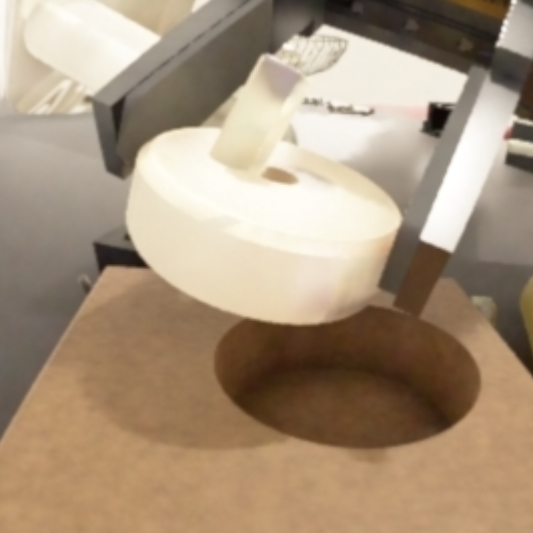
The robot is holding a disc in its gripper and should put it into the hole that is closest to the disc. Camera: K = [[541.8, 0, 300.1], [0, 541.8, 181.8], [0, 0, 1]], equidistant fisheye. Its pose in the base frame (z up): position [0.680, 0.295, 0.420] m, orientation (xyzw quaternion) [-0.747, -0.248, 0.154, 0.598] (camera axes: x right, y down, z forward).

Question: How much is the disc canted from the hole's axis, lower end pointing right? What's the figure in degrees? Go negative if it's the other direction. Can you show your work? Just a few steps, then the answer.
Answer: Lower end at [255, 246]
20 mm back along its center line: [292, 125]
If it were straight, that would be at [262, 118]
The difference has a component of 31.4 px right
At about 6.89 px/mm, that's 31.4 / 6.89 = 4.6 mm
Its upper end leans asin(4.6 / 20) = 13° that way, so its lower end points left
Answer: -13
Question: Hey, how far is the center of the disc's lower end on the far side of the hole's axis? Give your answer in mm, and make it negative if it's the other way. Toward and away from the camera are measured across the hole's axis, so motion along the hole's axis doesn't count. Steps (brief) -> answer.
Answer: Lower end at [255, 246], hole at [349, 360]
Gap along the axis ≈ 16.4 mm
Pushed straight in, it lands at [252, 337]
Its miss has a component of 15.6 px away from the camera
Scale that way ≈ 3.16 px/mm
Offset = 15.6 / 3.16 = 4.9 mm
Answer: 4.9
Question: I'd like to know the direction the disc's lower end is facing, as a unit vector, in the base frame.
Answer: [-0.24, -0.04, -0.97]
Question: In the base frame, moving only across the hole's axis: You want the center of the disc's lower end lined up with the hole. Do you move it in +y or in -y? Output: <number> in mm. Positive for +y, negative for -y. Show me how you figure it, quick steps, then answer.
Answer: Move right ≈ 15.9 mm, along [0.85, 0.52, 0.00]
Move away from the camera ≈ -4.9 mm, along [-0.52, 0.85, 0.00]
y: 15.9 × 0.52 + -4.9 × 0.85 = 4.1 mm
Answer: 4.1
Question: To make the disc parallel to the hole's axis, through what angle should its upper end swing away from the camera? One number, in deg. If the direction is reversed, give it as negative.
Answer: 5
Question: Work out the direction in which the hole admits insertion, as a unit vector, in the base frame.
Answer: [0.00, 0.00, -1.00]
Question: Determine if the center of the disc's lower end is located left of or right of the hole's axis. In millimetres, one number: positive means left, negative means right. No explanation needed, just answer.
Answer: 15.9
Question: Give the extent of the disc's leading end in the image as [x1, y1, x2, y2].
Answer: [125, 188, 379, 328]
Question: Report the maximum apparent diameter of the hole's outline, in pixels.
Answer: 269 px
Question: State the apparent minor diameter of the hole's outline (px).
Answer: 146 px
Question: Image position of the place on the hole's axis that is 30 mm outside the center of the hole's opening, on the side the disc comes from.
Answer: [369, 175]
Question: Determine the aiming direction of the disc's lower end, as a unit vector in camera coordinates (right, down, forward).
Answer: [-0.29, 0.90, 0.32]
